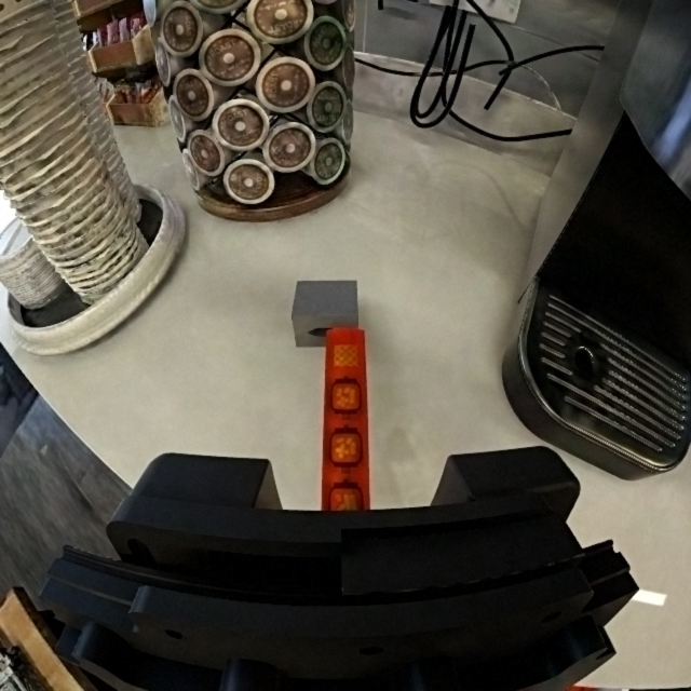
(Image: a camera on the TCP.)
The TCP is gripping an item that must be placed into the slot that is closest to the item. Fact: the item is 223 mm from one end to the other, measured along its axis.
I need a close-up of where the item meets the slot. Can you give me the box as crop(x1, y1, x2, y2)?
crop(260, 240, 480, 460)
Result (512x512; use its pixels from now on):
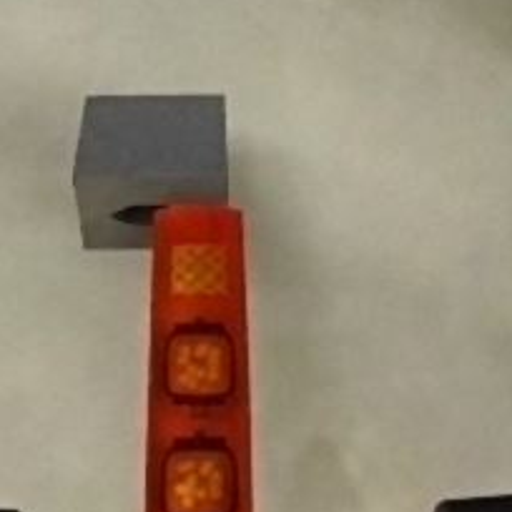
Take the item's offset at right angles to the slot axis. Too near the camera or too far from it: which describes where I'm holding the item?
Too near the camera.
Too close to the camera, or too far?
Too close.
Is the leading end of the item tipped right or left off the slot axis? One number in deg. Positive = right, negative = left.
-1
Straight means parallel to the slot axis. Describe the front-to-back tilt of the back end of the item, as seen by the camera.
Leaning away from the camera
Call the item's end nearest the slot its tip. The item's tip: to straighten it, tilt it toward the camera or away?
Away, by 10°.
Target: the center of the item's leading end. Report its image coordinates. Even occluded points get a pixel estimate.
(197, 209)
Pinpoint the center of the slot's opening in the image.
(155, 215)
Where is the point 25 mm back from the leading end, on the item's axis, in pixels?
(198, 297)
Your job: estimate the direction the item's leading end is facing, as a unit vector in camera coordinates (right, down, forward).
[0.00, -0.84, 0.54]
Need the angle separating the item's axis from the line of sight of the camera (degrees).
55
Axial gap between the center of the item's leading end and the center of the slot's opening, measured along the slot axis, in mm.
7.3 mm
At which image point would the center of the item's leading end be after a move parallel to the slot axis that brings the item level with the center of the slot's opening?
(197, 189)
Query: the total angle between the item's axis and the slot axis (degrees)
10
